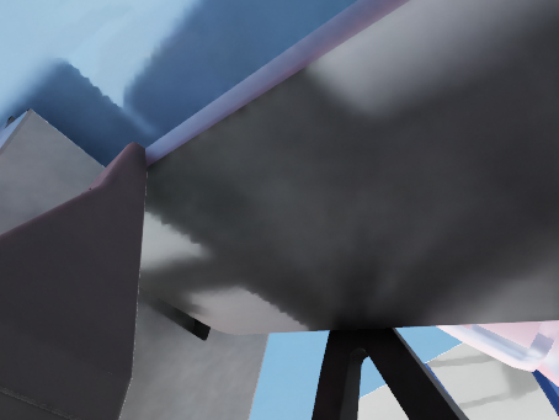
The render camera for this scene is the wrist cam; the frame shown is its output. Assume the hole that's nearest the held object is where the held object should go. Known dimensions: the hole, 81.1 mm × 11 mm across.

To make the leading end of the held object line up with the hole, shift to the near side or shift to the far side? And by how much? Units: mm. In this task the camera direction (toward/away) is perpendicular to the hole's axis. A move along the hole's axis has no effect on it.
0.2 mm to the near side
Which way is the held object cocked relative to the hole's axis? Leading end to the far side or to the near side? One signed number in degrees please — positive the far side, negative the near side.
9.8
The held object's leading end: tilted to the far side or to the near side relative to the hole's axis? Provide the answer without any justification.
Far side
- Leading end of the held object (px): x=147, y=278
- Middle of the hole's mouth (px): x=136, y=281
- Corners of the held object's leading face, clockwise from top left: x=65, y=215, x=225, y=310, x=217, y=332, x=51, y=239
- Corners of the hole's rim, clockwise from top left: x=52, y=206, x=213, y=317, x=206, y=342, x=35, y=233
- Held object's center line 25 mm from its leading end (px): x=182, y=269
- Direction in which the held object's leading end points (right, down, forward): [-0.61, 0.22, 0.76]
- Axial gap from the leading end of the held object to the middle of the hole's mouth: 6.2 mm
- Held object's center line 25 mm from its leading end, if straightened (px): x=193, y=268
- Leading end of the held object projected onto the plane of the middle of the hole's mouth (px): x=137, y=280
